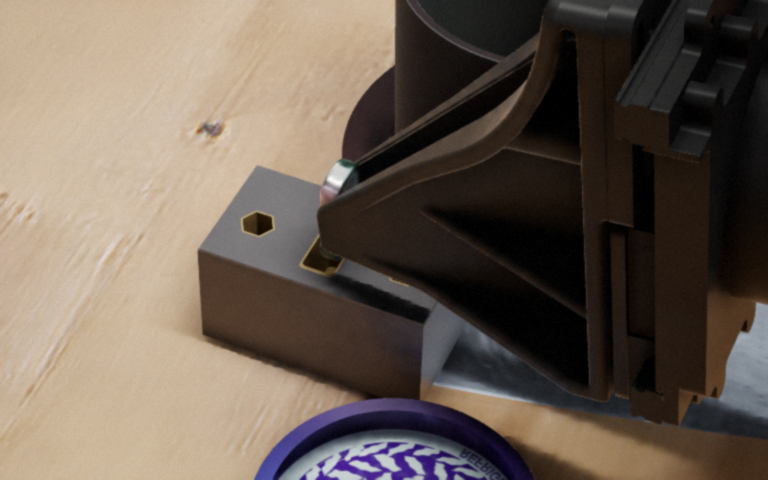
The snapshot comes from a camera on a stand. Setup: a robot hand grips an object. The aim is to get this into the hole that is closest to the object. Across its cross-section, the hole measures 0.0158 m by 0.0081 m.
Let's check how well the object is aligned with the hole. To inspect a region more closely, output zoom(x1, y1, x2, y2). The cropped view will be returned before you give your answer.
zoom(250, 120, 430, 300)
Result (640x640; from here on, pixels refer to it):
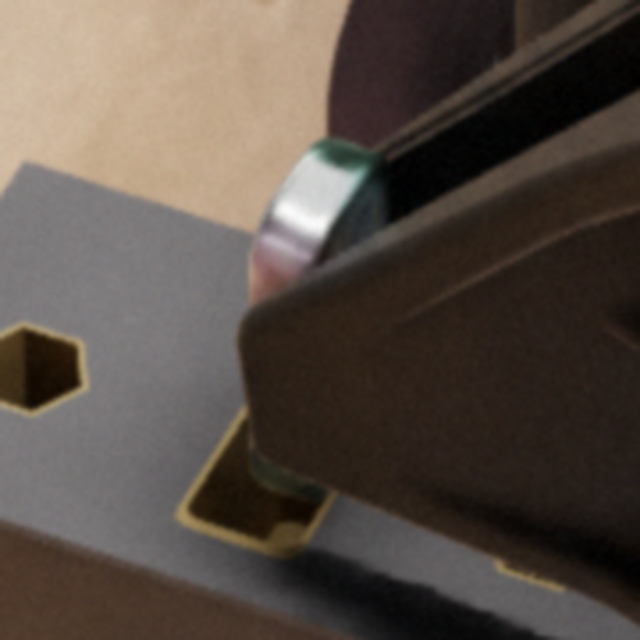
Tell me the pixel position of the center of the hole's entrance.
(287, 454)
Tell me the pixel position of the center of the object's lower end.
(320, 458)
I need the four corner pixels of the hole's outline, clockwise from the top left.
(281, 360), (391, 395), (293, 551), (181, 514)
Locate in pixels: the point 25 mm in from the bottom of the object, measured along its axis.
(320, 186)
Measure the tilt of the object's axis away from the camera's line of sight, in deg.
44 degrees
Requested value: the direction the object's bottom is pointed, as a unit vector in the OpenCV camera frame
[-0.01, 0.69, 0.72]
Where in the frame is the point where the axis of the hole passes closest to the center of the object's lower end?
(287, 438)
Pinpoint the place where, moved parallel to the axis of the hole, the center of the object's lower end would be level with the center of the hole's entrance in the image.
(320, 473)
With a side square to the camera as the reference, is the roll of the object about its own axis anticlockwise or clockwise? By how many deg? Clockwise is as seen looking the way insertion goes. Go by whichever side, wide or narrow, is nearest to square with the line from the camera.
clockwise, 27 degrees
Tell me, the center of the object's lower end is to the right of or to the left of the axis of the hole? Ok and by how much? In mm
right, 2 mm
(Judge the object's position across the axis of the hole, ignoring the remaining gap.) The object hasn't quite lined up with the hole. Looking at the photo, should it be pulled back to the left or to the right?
It should be pulled back to the left.
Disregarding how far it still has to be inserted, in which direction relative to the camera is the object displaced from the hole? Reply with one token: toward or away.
toward
